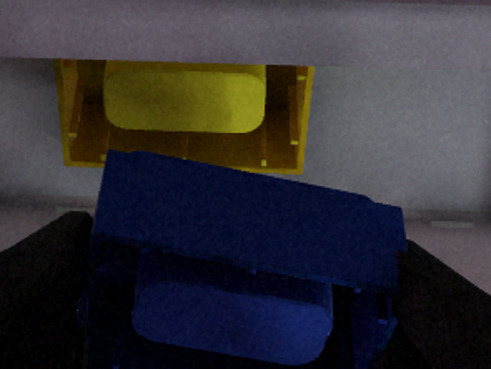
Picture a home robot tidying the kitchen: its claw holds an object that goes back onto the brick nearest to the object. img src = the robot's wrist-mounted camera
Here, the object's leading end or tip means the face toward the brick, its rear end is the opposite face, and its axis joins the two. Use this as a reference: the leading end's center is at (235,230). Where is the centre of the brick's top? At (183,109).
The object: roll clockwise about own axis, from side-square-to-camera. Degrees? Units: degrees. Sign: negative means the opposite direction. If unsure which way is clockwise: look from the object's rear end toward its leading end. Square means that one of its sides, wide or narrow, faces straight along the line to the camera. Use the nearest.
12.1
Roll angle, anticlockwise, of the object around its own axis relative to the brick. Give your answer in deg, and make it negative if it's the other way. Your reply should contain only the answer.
-11.4
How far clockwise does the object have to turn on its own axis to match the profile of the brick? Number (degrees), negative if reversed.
-11.4
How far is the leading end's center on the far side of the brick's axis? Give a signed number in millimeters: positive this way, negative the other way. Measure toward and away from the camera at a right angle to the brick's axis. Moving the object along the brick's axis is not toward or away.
-0.6
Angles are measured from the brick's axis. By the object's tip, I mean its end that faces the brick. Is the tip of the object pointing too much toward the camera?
No
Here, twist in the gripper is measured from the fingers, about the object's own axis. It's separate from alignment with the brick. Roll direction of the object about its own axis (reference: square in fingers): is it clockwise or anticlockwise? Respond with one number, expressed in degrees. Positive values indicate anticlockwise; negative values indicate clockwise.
-8.2
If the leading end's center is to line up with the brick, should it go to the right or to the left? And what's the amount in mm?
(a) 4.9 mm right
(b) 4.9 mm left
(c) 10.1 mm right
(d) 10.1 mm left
d
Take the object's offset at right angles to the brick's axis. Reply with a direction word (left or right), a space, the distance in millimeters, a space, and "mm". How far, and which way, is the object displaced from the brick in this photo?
right 10.1 mm
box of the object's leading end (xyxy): [99, 145, 380, 304]
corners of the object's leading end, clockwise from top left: (124,145), (380,196), (332,304), (99,261)
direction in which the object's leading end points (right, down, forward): [0.03, -0.69, 0.72]
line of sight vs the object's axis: 42.7 degrees
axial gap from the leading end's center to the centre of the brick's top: 31.5 mm
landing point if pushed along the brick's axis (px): (237,109)
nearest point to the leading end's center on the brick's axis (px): (175,230)
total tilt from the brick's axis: 3.8 degrees
